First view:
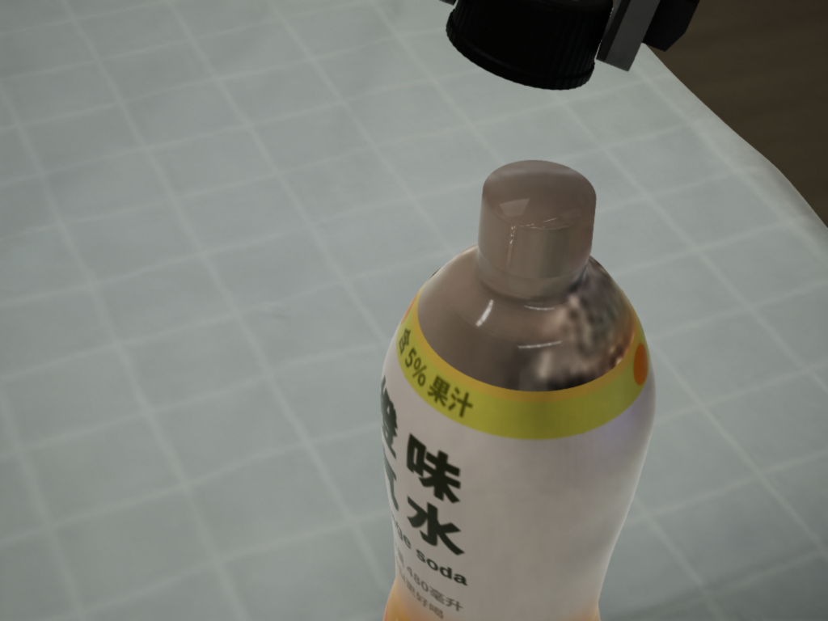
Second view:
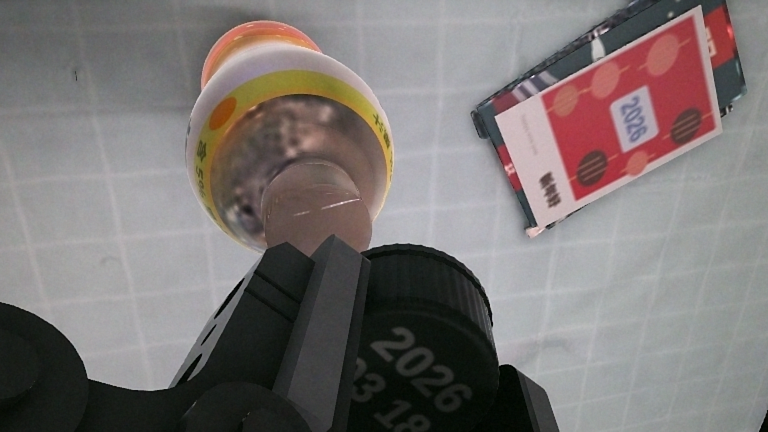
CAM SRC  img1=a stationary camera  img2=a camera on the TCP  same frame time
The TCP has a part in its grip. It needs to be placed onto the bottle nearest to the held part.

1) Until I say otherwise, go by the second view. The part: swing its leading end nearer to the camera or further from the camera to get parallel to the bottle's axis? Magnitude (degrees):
nearer, 5.1°
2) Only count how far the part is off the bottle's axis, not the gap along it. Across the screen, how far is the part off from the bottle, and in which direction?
8.9 mm to the right
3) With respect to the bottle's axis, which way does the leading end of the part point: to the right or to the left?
right
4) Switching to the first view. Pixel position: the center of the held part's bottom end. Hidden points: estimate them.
[518, 50]
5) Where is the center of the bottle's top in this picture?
[539, 193]
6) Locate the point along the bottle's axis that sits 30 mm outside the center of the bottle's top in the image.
[553, 77]
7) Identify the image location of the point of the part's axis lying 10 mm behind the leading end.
[534, 6]
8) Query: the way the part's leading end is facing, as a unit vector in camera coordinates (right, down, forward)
[-0.29, 0.79, 0.55]
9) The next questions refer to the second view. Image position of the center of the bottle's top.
[320, 233]
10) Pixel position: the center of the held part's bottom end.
[403, 320]
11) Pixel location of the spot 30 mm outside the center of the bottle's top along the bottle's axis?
[342, 302]
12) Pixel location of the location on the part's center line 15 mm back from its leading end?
[402, 377]
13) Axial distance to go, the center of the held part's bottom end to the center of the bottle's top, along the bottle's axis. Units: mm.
38.8 mm
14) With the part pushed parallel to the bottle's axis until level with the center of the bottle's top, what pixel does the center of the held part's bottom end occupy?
[359, 228]
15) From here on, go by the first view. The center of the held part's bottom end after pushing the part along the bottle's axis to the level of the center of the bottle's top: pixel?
[503, 204]
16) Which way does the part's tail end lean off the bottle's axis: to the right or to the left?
right
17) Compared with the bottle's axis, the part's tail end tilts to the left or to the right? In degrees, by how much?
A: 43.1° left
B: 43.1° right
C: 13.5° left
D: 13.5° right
D
